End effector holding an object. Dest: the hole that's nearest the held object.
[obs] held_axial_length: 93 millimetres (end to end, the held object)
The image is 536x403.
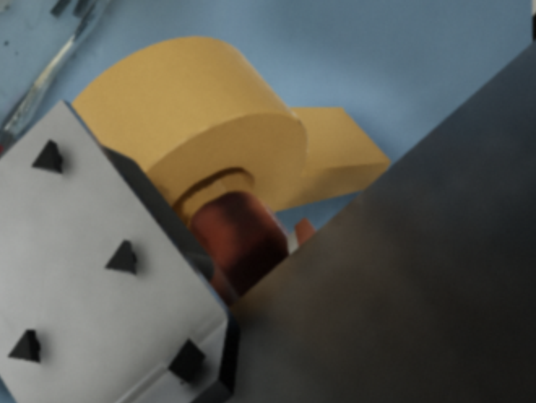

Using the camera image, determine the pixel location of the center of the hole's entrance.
(209, 206)

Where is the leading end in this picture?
(216, 216)

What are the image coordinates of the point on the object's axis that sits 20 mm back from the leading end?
(254, 269)

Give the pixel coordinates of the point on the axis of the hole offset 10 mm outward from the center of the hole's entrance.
(230, 233)

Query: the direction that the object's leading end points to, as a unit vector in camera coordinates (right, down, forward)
[-0.53, -0.71, 0.46]

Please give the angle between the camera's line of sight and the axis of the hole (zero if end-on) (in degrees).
62°

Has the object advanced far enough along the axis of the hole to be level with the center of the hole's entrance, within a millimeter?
yes

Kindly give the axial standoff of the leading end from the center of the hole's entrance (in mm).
0.8 mm

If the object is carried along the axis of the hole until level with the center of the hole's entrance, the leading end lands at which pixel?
(214, 214)

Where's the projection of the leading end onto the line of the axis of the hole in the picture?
(211, 208)

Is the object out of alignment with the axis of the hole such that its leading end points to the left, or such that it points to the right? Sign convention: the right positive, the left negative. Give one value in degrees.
1

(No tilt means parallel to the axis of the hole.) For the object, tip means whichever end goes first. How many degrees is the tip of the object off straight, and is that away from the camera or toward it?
4°, away from the camera

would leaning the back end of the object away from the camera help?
yes

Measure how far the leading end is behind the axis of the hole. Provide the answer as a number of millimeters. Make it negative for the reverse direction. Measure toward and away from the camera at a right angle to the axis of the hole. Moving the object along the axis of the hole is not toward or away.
5.4

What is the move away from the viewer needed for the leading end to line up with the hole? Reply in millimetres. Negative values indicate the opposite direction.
-5.4
